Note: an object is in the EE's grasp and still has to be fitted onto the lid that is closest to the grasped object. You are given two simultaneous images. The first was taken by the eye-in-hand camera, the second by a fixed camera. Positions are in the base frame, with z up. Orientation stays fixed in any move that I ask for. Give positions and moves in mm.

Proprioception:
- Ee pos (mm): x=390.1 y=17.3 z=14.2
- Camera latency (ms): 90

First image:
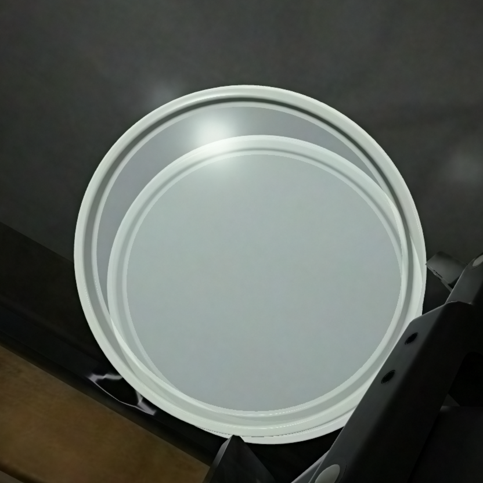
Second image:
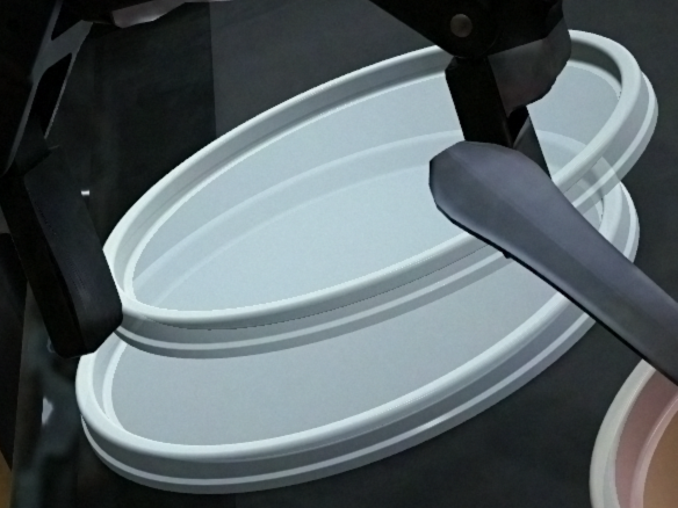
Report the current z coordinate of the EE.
14.2
